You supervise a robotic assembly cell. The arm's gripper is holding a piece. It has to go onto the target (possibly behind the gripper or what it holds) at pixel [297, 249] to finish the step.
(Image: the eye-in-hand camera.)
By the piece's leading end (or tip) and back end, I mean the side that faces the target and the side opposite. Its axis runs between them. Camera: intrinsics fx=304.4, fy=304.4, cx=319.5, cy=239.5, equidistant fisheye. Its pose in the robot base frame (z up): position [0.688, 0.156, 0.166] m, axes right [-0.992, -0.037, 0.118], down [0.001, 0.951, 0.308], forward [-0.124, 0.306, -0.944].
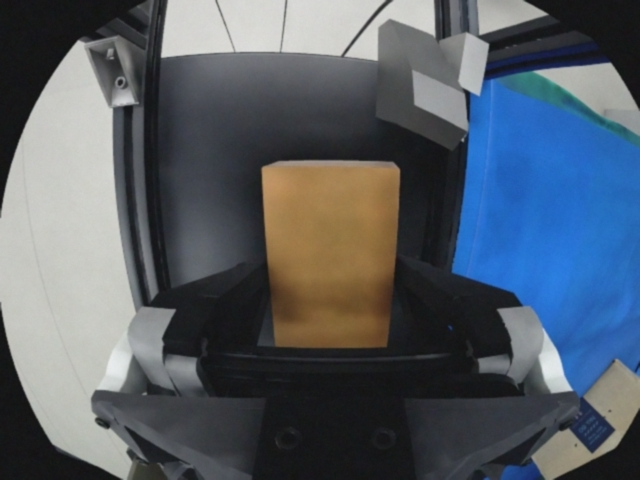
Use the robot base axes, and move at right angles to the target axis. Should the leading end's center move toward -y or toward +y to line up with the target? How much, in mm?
+y, 0.4 mm
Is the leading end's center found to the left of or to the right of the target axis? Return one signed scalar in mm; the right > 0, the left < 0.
20.4
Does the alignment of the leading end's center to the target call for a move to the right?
no
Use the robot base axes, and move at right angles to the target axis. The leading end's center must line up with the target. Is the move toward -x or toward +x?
+x
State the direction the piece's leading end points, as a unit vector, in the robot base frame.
[-0.15, -0.01, -0.99]
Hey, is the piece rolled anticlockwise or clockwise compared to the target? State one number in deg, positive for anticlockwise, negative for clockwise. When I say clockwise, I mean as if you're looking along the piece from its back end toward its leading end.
3
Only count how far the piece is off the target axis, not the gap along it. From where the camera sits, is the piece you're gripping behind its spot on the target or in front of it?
Behind
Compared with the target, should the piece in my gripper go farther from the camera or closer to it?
It should go closer to the camera.
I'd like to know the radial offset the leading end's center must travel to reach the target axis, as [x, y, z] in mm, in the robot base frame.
[21.3, 0.4, 0.0]
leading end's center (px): (335, 253)
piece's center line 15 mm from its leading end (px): (335, 263)
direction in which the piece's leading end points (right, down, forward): [0.03, -0.32, 0.95]
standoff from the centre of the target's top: 7.8 mm
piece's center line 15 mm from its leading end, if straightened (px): (339, 263)
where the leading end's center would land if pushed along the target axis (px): (333, 248)
